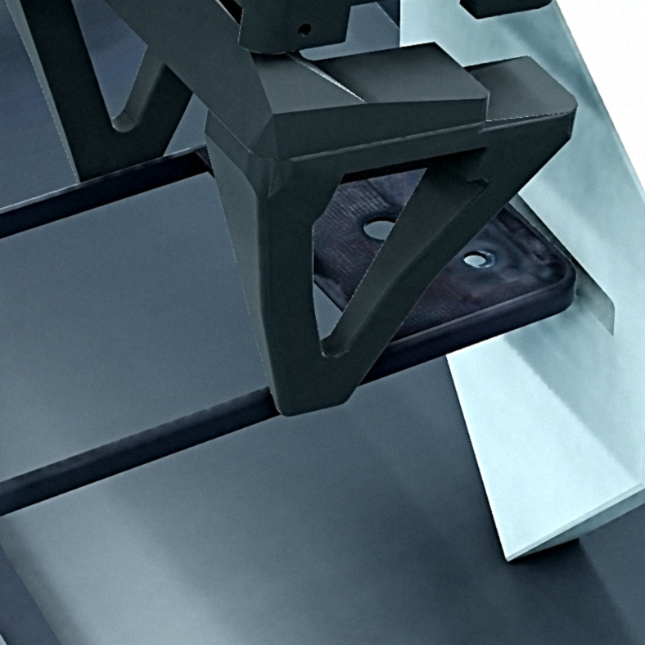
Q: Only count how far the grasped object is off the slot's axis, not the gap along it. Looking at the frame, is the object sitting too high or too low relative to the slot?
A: Too high
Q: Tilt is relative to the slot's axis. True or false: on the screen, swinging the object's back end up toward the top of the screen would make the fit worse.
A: False
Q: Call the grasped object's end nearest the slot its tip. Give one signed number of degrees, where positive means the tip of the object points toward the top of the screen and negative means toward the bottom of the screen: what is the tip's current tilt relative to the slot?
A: 2
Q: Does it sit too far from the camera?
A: Yes.
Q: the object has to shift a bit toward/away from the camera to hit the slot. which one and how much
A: toward, 3.8 mm
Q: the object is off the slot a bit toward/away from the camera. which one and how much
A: away, 3.8 mm
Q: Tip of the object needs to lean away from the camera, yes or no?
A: No
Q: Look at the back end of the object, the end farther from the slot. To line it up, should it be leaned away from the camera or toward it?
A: Away
